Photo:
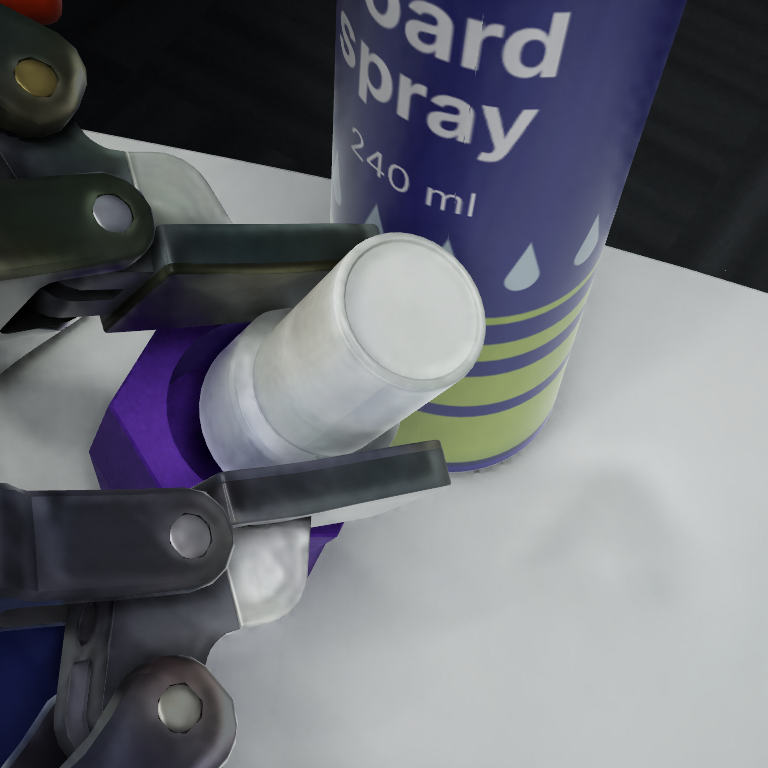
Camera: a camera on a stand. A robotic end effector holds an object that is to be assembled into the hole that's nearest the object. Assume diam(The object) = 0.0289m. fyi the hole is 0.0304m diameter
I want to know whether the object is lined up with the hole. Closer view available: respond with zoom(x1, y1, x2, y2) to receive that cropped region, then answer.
zoom(70, 210, 460, 600)
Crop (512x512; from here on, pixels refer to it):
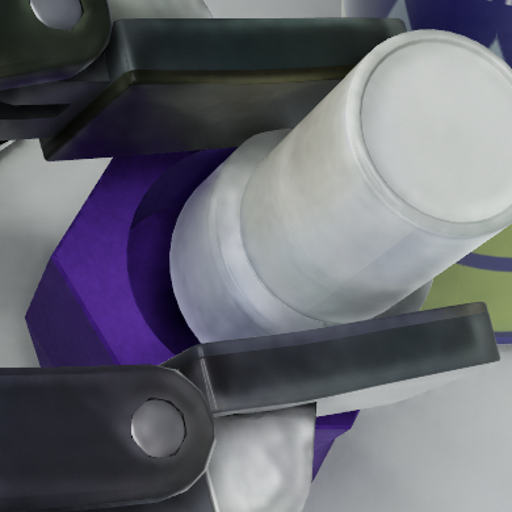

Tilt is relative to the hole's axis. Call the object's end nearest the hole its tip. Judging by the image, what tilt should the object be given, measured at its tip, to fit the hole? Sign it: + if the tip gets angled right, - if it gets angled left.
5°

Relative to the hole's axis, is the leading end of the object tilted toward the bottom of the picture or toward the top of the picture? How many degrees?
down, 1 degree

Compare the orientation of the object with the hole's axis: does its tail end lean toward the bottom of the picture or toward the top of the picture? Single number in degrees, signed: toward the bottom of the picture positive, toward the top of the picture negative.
-1

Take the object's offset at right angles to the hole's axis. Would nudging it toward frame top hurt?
No
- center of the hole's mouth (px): (249, 261)
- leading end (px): (282, 270)
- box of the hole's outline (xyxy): [126, 145, 367, 383]
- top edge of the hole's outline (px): (253, 145)
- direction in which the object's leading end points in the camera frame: [-0.42, 0.31, 0.86]
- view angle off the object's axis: 26 degrees
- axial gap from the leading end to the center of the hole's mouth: 3 mm
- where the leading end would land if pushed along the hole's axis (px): (277, 276)
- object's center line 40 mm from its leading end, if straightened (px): (387, 159)
